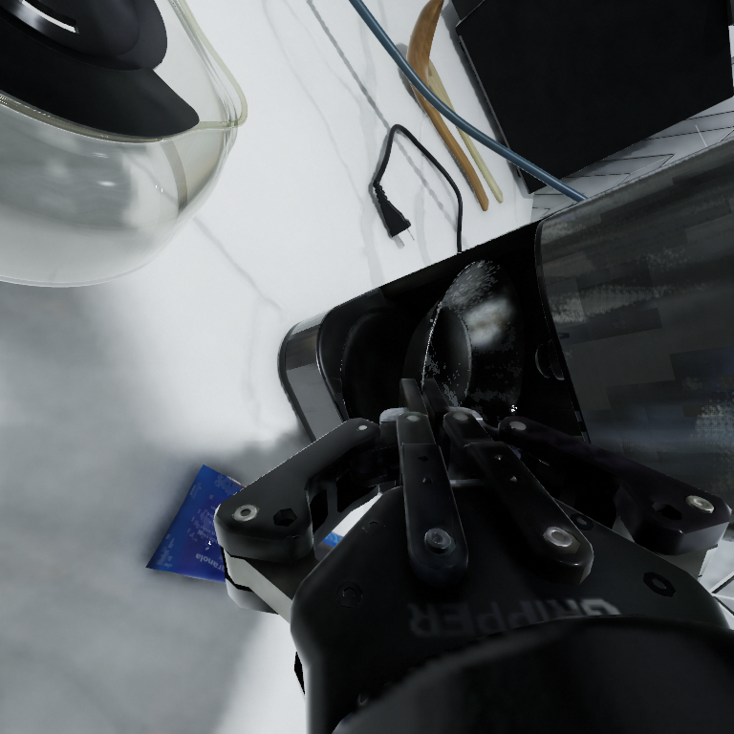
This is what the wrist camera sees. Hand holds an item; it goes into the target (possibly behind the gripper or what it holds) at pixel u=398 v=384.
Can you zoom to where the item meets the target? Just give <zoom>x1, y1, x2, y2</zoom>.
<zoom>200, 220, 540, 560</zoom>
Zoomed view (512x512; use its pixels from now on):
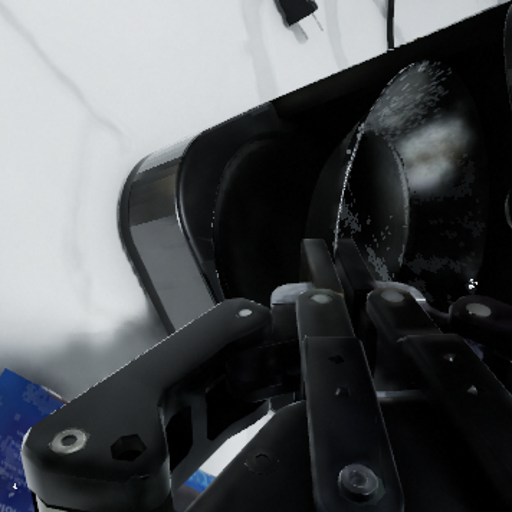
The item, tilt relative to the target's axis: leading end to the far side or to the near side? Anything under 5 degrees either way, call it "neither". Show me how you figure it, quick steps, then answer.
If it were straight, the item would be seen about 60° from end-on
It's seen about 59° from end-on
Its tail end leans 60 - 59 = 1° to the near side, so its leading end points to the far side
Answer: neither
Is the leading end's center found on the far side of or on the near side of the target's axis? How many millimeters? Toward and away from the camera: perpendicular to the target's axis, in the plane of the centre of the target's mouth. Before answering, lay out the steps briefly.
Leading end at [363, 231], target at [299, 247]
Gap along the axis ≈ 43.6 mm
Pushed straight in, it lands at [284, 245]
Its miss has a component of 13.8 px to the near side
Scale that way ≈ 1.26 px/mm
Offset = 13.8 / 1.26 = 11.0 mm
Answer: 11.0 mm to the near side
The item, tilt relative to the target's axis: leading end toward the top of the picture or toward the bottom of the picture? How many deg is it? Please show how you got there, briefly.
Leading end at [363, 231]
30 mm back along its center line: [430, 239]
If it were straight, that would be at [430, 219]
The difference has a component of 20.3 px toward the bottom of the picture
At about 2.58 px/mm, that's 20.3 / 2.58 = 7.9 mm
Its tail end leans asin(7.9 / 30) = 15° that way, so its leading end points toward the top of the picture
Answer: 15 degrees up
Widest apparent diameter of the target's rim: 239 px
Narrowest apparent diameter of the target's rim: 144 px
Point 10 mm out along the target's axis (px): [315, 244]
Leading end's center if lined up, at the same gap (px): [376, 233]
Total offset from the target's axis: 11.2 mm
